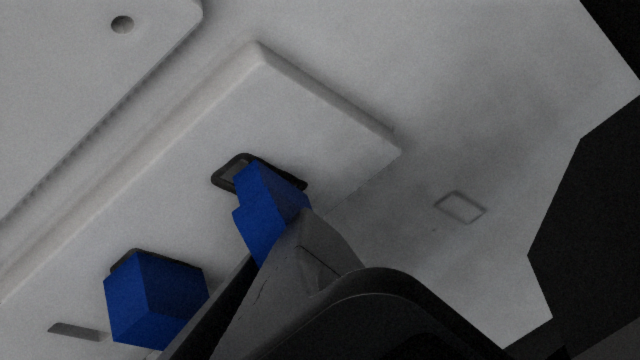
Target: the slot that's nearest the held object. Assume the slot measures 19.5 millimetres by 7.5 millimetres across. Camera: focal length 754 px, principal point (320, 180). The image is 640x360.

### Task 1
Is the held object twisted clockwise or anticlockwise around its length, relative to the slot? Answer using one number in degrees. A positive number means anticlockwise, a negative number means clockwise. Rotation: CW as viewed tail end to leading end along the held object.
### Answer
-5

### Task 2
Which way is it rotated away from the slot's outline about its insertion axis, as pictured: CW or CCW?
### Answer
CW

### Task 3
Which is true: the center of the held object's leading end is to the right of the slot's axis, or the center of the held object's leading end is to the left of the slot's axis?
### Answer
right

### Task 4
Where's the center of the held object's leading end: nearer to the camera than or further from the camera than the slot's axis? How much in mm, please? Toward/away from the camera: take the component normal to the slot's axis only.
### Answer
nearer, 0.6 mm

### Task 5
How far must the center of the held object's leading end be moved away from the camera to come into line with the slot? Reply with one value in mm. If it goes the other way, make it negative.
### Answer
0.6

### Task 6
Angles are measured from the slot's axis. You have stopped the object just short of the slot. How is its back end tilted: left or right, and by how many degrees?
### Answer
Left, 2°

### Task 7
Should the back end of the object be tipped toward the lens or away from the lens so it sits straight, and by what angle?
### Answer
Away from the lens, 4°

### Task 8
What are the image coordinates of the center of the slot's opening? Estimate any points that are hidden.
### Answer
(260, 182)

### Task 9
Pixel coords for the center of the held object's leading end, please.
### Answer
(270, 186)

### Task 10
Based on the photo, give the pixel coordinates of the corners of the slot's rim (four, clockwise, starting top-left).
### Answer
(217, 178), (241, 157), (300, 186), (277, 205)

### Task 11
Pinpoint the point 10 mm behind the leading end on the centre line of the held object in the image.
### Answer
(281, 220)

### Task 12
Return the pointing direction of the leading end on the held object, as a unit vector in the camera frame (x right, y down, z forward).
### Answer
[-0.27, -0.71, 0.66]

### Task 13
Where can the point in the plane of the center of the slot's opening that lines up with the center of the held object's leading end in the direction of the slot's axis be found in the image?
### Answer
(268, 178)
